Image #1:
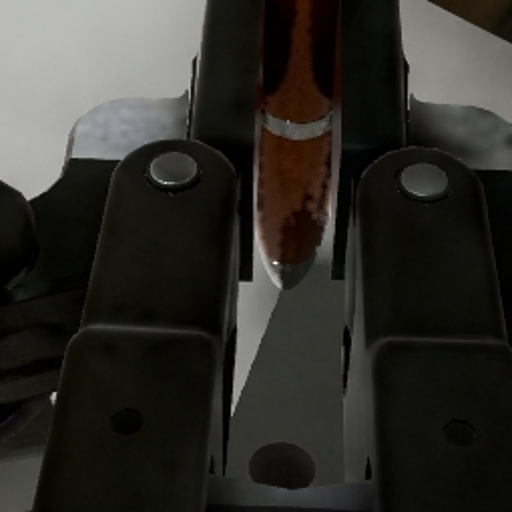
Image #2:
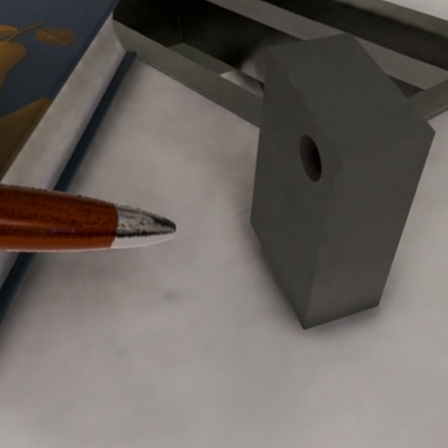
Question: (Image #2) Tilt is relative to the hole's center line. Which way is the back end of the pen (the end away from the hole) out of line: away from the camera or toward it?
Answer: Toward it
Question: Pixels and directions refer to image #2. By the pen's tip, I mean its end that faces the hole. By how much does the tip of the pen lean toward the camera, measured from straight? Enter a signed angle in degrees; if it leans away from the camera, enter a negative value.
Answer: -14.4°
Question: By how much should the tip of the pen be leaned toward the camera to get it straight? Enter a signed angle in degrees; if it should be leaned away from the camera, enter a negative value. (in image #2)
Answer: 14.4°
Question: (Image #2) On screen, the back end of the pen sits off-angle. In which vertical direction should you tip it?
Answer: Down
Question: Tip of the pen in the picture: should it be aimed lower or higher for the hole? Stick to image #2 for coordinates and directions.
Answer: higher
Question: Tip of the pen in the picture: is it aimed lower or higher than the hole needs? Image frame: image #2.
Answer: lower
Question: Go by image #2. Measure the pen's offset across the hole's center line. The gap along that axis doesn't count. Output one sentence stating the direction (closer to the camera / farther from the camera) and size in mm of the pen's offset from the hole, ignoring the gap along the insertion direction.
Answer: The pen is 4.7 mm farther from the camera.
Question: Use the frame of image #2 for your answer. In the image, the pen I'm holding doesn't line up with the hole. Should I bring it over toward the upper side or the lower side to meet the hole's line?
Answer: upper
